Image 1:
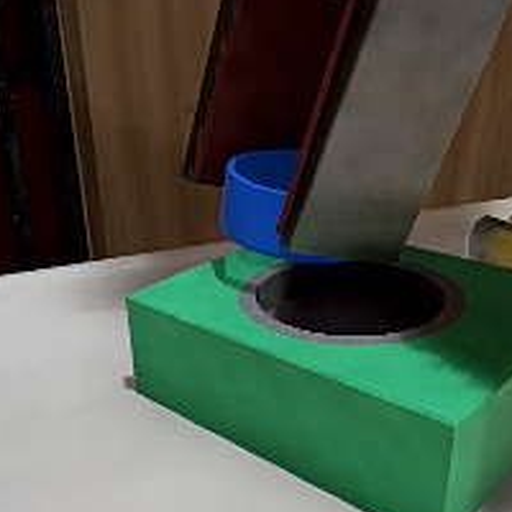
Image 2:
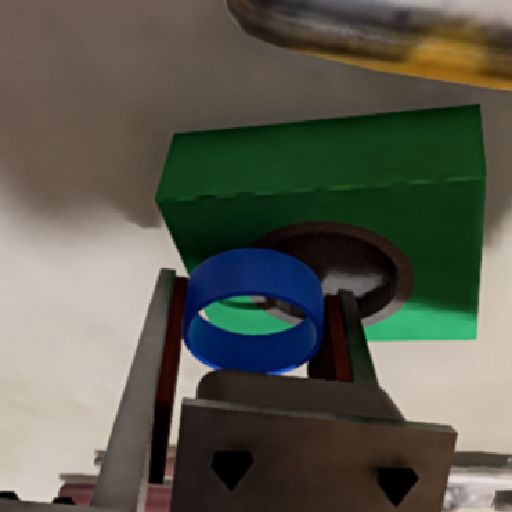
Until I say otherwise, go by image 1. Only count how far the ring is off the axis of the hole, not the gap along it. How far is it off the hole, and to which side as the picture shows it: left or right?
9.6 mm to the left
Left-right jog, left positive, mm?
-9.6 mm
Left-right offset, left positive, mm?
9.6 mm
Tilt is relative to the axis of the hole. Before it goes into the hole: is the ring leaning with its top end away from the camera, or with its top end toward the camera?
toward
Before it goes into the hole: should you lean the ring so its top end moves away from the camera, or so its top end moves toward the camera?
away
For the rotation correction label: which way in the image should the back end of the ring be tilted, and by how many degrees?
Left, 7°
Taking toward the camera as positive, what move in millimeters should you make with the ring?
13.6 mm
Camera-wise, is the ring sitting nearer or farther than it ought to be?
farther
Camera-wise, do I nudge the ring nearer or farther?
nearer
